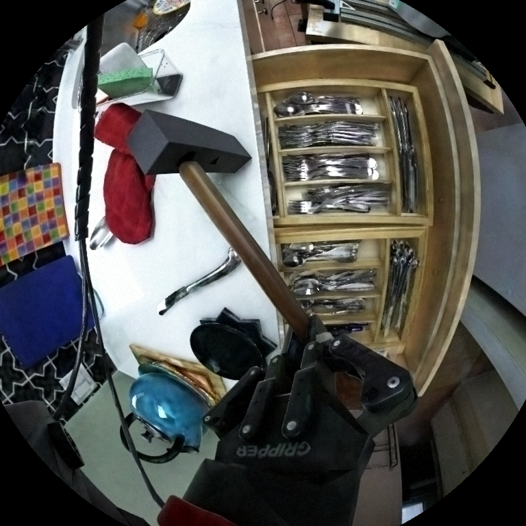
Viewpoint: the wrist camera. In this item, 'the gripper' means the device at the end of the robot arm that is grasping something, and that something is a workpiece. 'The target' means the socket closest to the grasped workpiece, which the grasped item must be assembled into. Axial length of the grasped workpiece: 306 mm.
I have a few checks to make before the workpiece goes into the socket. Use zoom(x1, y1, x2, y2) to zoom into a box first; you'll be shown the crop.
zoom(140, 140, 240, 240)
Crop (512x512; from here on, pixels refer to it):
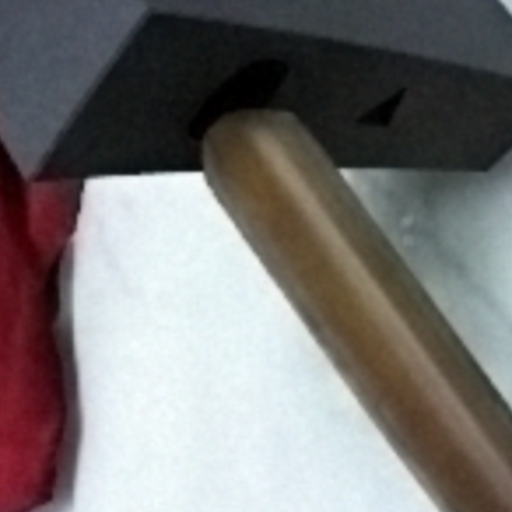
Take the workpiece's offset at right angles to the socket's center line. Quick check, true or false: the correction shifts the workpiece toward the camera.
True
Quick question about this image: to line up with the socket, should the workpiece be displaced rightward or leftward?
It should be displaced rightward.
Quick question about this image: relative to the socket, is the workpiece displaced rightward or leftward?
It's displaced leftward.
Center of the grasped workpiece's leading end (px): (235, 129)
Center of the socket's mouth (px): (238, 100)
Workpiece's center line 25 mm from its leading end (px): (324, 252)
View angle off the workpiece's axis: 64.1°
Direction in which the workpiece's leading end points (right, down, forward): [-0.58, -0.80, -0.16]
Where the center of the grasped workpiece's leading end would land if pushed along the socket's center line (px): (227, 117)
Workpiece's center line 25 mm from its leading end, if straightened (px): (324, 251)
